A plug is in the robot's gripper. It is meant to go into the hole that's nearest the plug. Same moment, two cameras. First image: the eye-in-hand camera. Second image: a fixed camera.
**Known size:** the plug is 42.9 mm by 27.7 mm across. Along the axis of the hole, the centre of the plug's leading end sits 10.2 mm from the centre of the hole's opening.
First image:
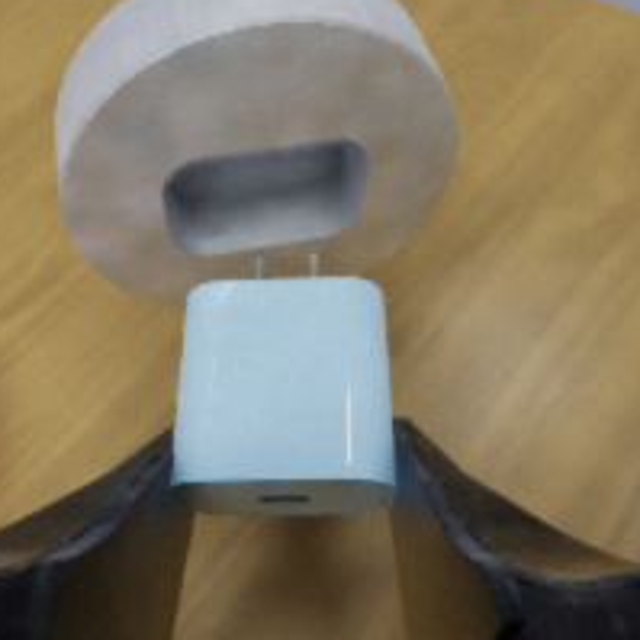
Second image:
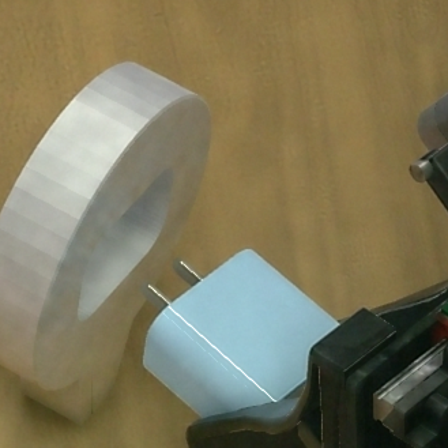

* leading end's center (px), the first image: (287, 253)
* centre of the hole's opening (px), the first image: (268, 202)
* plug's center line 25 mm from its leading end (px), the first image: (286, 347)
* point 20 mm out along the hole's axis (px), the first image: (286, 269)
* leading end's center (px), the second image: (158, 273)
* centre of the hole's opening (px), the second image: (126, 244)
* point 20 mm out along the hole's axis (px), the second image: (186, 276)
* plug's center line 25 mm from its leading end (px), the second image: (221, 327)
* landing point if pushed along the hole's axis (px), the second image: (127, 257)
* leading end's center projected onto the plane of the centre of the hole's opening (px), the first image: (278, 221)

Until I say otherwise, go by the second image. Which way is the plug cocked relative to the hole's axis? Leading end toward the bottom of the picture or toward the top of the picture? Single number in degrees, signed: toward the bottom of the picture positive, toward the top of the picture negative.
-12

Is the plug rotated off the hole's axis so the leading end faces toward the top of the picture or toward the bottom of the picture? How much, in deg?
12 deg up

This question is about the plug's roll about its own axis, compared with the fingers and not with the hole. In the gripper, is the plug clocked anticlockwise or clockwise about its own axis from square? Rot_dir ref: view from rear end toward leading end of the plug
anticlockwise

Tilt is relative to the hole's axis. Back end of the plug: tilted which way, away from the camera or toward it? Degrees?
Toward the camera, 6°

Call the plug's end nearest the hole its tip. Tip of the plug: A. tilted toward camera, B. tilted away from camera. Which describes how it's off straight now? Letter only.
B

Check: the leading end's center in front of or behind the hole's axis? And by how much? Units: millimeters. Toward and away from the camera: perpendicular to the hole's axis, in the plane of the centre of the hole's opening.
7.2 mm behind

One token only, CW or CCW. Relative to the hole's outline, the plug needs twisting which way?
CW

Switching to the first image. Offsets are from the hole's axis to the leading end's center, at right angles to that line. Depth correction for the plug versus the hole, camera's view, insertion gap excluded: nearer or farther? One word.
nearer

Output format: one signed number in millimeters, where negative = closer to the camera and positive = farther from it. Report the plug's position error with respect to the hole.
7.7
